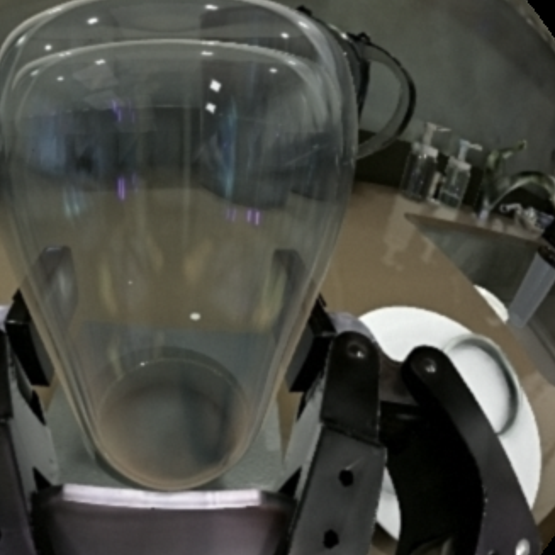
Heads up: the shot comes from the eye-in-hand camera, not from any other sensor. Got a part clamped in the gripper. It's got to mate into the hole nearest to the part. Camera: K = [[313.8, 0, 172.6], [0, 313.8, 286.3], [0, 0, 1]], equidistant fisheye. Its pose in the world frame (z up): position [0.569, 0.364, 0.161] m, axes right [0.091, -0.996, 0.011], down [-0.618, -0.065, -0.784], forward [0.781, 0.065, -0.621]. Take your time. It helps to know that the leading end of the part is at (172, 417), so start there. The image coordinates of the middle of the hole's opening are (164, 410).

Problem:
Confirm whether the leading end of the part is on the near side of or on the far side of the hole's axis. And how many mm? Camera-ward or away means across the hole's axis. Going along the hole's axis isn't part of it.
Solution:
near side, 5 mm
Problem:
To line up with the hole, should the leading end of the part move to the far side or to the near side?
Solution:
far side
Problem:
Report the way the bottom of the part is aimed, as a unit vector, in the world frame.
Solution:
[0.01, -0.01, -1.00]
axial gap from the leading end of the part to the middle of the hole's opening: 2 mm
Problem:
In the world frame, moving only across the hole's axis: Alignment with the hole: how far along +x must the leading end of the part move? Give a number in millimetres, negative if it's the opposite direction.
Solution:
4
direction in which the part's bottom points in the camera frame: [0.00, 0.78, 0.63]
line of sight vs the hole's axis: 29 degrees
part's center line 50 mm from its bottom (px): (171, 335)
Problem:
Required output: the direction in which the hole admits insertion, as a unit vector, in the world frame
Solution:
[0.00, 0.00, -1.00]
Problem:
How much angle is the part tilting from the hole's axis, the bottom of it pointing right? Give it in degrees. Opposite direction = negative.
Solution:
1
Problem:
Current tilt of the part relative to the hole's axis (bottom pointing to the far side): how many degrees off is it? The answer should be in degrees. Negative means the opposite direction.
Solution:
0
